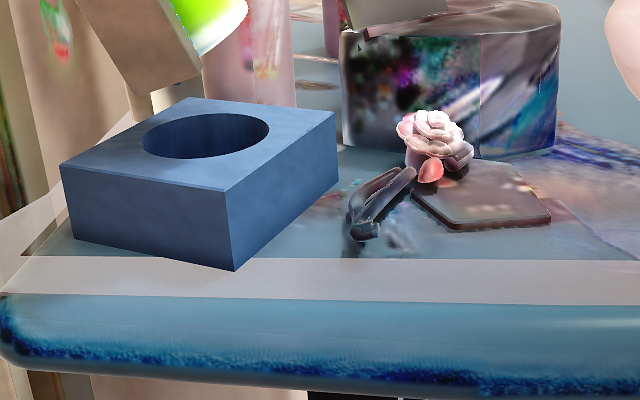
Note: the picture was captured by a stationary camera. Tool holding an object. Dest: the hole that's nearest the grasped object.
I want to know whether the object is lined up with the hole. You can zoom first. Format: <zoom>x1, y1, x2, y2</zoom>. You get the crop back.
<zoom>130, 0, 350, 220</zoom>
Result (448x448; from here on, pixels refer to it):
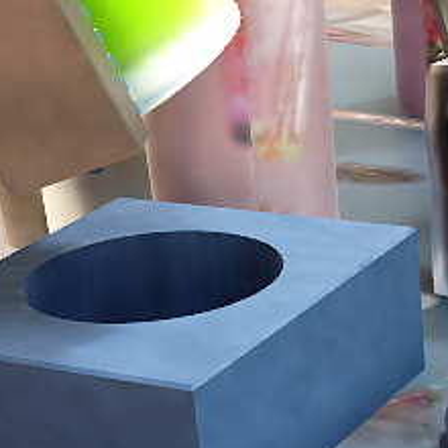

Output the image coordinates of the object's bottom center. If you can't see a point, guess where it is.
(134, 84)

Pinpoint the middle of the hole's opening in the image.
(152, 273)

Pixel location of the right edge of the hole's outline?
(283, 258)

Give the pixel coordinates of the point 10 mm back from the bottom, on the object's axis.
(98, 31)

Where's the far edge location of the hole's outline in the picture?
(147, 233)

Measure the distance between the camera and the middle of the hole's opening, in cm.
28.5 cm

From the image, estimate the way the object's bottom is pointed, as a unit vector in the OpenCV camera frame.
[0.50, 0.74, 0.46]

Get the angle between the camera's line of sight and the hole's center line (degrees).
71

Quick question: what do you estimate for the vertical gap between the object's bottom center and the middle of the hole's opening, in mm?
31.9

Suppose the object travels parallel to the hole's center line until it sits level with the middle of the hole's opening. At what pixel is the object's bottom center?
(159, 273)

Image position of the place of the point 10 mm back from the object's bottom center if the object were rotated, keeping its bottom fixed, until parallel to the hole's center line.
(126, 21)

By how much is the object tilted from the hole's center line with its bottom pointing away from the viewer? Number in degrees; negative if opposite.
2

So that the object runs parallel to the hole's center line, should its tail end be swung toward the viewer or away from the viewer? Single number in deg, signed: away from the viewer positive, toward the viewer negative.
2
